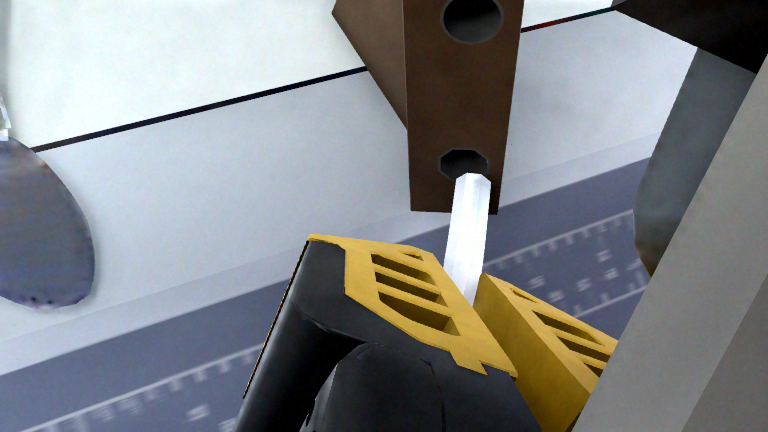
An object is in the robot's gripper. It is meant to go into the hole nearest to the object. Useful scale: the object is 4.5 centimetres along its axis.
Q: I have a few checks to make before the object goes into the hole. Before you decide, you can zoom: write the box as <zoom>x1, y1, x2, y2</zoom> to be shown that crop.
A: <zoom>350, 120, 540, 310</zoom>
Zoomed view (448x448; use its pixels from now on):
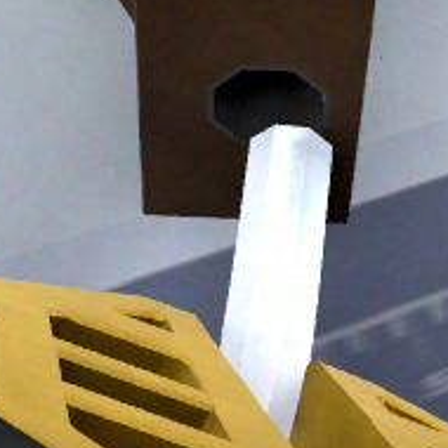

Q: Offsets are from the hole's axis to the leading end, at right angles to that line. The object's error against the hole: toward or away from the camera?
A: Away

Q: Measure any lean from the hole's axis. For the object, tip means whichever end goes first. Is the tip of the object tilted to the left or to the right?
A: The tip is tilted to the right.

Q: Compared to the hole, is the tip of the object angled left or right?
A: Right.

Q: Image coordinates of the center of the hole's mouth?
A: [268, 107]

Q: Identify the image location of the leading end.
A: [291, 153]

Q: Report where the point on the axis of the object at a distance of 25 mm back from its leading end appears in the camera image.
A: [254, 368]

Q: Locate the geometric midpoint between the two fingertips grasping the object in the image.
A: [224, 376]

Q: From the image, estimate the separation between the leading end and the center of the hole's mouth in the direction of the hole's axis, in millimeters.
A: 4.1 mm

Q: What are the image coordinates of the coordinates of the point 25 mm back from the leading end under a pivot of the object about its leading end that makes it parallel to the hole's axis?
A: [286, 371]

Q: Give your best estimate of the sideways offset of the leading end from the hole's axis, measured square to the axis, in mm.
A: 3.0 mm
